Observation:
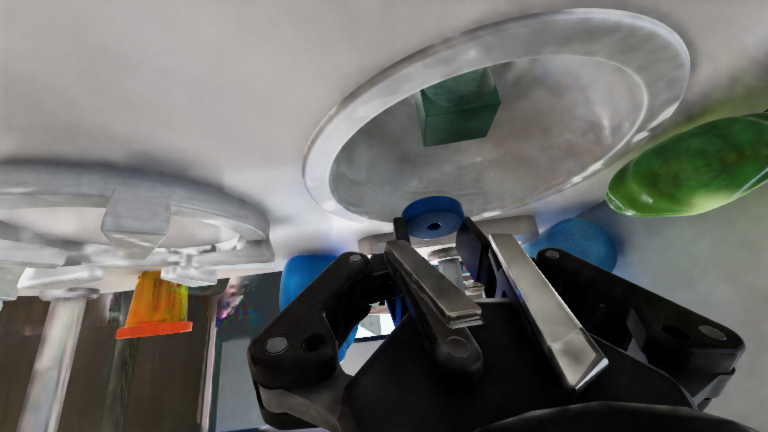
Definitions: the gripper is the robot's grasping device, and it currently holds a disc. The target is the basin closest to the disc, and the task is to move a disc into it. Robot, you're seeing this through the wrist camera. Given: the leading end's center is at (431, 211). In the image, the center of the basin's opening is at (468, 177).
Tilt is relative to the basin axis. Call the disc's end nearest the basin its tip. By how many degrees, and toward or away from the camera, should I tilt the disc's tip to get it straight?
12 degrees, toward the camera.
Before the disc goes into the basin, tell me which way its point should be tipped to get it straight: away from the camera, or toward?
Toward
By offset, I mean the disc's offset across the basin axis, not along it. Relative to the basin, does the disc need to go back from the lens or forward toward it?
Forward toward the lens, 18.2 mm.
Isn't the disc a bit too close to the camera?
No
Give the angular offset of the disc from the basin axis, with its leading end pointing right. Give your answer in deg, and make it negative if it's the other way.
-1
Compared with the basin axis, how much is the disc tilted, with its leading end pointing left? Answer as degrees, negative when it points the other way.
1
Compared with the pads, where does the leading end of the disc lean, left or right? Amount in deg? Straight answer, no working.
2° left
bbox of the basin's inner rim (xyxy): [329, 58, 646, 223]
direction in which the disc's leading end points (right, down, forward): [-0.06, -0.85, 0.52]
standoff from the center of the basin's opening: 7.9 mm
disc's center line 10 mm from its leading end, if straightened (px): (434, 227)
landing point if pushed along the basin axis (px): (428, 199)
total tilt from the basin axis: 12°
